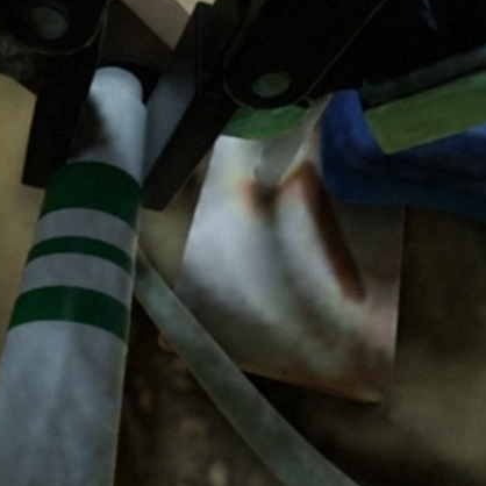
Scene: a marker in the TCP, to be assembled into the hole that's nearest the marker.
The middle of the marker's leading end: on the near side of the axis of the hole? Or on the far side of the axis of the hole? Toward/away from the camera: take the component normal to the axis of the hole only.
Near side
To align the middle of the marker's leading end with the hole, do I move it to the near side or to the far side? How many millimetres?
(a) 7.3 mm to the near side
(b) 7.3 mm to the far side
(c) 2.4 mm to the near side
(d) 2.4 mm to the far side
d
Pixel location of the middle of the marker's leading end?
(113,90)
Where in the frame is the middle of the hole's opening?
(124,94)
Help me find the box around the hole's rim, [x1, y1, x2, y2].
[83, 61, 165, 124]
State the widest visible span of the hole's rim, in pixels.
83 px
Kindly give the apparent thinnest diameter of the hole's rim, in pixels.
62 px
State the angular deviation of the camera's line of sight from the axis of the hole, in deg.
41°
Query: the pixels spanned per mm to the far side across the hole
3.3
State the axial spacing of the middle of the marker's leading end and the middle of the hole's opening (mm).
1.9 mm
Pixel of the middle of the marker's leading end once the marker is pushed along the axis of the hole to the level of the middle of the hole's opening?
(114,85)
